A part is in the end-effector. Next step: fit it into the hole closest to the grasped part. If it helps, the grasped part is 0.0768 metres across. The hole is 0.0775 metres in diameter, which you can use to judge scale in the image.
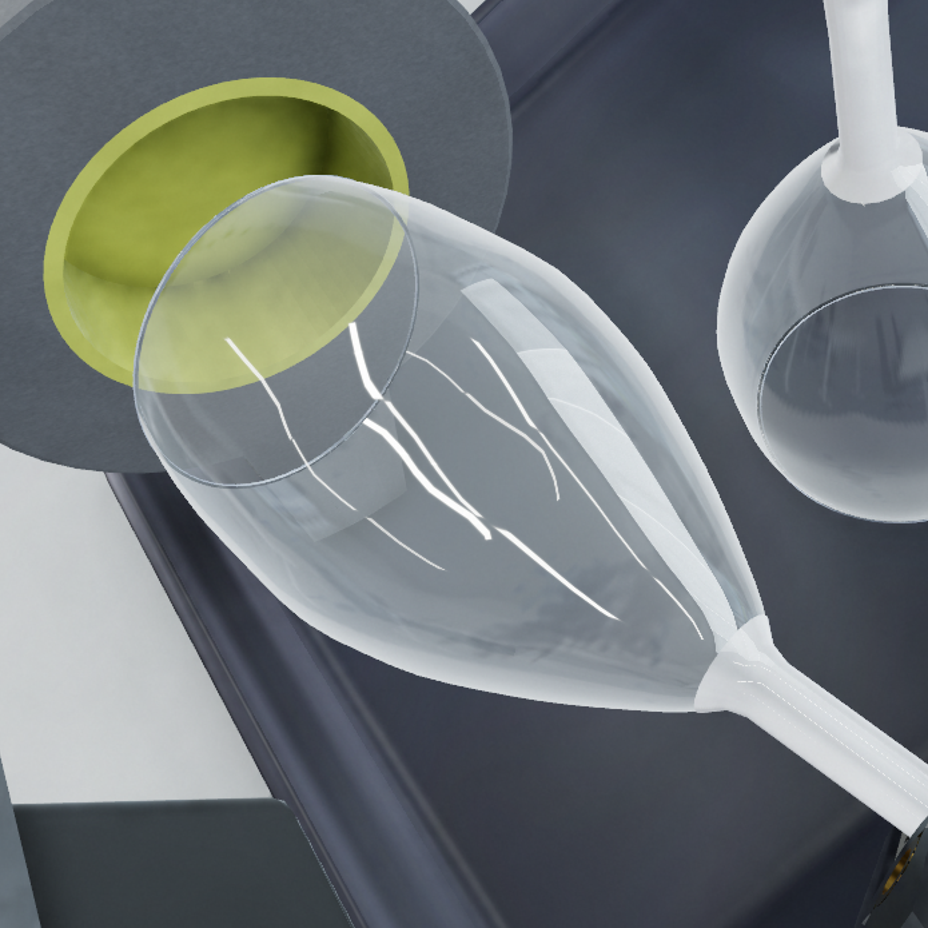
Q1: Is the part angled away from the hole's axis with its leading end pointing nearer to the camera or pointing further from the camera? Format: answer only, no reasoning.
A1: Further

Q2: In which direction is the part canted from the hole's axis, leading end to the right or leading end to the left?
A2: Left

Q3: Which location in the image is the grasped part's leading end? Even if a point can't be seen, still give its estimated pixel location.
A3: (288, 339)

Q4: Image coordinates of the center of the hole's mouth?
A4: (240, 253)

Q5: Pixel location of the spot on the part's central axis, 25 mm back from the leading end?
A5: (363, 395)

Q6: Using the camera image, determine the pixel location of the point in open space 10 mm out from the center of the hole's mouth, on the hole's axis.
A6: (257, 281)

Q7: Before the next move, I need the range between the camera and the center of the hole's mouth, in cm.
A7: 23.1 cm

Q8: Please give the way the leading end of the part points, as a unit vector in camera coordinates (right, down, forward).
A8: [-0.66, -0.47, 0.59]

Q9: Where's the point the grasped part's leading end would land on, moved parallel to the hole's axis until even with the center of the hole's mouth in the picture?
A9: (237, 256)
